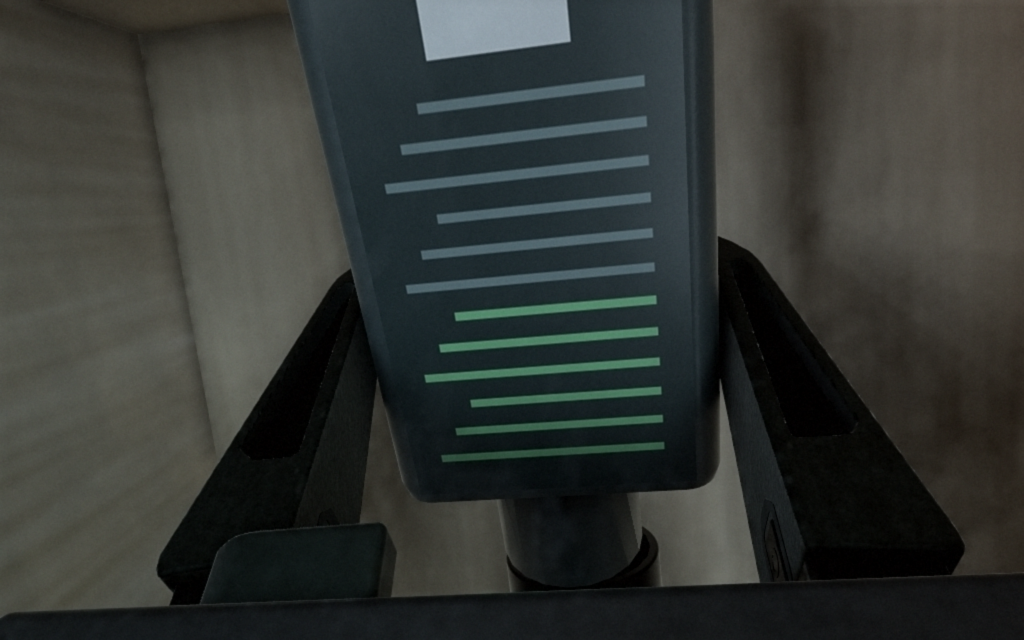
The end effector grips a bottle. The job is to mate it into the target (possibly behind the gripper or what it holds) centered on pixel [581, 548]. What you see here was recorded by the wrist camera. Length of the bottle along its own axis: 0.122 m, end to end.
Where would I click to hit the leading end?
(572, 535)
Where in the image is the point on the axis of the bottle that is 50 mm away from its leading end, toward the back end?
(547, 335)
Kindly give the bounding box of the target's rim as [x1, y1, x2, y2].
[515, 518, 648, 583]
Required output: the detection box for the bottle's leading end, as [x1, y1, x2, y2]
[505, 491, 642, 587]
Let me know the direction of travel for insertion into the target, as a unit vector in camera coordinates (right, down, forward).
[0.12, 0.98, 0.17]
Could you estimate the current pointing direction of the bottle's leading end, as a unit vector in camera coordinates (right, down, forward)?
[0.13, 0.90, 0.42]
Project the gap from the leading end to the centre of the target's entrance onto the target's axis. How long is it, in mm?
7.7 mm
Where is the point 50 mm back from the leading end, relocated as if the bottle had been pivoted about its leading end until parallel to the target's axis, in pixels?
(548, 315)
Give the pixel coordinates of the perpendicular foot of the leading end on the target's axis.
(578, 517)
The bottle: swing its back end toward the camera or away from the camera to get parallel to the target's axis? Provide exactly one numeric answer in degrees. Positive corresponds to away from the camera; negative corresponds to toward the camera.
15
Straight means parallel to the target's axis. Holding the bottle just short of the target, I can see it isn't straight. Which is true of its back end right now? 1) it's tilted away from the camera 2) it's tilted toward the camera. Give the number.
2
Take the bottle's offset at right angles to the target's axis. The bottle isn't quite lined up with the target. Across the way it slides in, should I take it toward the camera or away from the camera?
away
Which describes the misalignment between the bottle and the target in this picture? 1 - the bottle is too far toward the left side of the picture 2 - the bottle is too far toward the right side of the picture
1
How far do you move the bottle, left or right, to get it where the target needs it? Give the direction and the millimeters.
1.7 mm right
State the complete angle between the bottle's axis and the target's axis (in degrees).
15 deg
